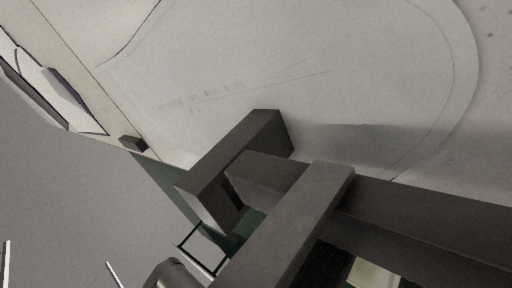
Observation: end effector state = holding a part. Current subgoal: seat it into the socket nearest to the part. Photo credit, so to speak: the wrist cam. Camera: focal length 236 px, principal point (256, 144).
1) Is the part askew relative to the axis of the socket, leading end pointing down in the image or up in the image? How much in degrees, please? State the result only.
Up, 1 degree
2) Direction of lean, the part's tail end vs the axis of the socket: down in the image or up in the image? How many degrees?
Down, 1 degree
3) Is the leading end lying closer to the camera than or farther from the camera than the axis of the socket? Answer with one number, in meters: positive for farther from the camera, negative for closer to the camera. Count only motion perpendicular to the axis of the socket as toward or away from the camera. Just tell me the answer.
-0.022
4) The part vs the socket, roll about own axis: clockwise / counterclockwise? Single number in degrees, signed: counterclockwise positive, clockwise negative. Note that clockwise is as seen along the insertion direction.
-1
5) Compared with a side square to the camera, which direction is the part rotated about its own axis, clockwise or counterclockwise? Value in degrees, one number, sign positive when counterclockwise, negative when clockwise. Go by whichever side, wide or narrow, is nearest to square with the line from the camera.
-32
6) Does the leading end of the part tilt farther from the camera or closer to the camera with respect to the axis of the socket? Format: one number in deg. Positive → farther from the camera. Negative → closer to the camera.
1
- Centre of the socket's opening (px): (239, 188)
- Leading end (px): (244, 176)
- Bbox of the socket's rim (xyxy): [220, 163, 255, 212]
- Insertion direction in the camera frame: [-0.72, -0.11, 0.68]
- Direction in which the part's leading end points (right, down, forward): [-0.70, -0.13, 0.71]
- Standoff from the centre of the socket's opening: 0.022 m
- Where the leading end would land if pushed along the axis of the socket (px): (225, 171)
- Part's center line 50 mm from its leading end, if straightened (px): (298, 193)
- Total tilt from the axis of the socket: 2 degrees
